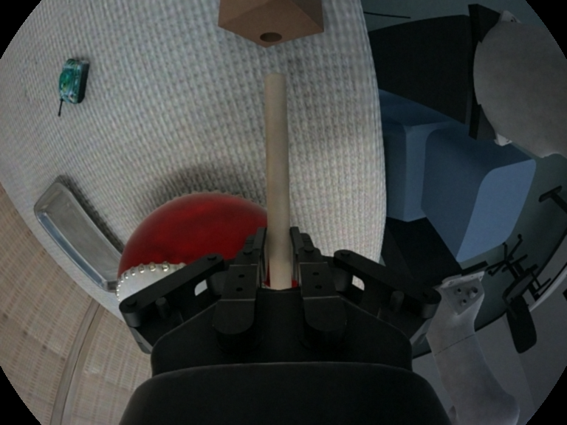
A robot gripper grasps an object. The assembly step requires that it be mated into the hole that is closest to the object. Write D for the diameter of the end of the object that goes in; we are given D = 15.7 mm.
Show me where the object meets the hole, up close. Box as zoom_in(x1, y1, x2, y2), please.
zoom_in(190, 0, 360, 170)
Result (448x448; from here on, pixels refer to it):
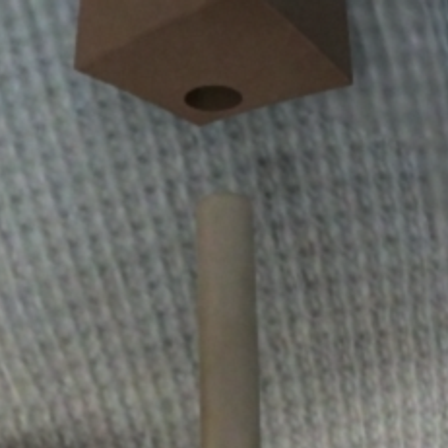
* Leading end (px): x=224, y=201
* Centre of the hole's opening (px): x=213, y=98
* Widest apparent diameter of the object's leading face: 54 px
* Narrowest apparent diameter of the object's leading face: 24 px
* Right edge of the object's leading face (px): x=251, y=201
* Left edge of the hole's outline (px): x=183, y=99
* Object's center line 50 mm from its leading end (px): x=228, y=372
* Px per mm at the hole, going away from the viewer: 1.6
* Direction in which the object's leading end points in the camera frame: [-0.03, -0.99, -0.12]
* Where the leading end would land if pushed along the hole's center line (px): x=223, y=97
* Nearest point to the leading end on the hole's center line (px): x=214, y=202

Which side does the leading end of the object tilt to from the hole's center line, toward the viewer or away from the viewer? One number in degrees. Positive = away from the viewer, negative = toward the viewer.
+9

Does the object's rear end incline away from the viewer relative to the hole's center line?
No

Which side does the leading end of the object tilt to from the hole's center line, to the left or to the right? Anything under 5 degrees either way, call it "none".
none
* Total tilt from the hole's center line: 9 degrees
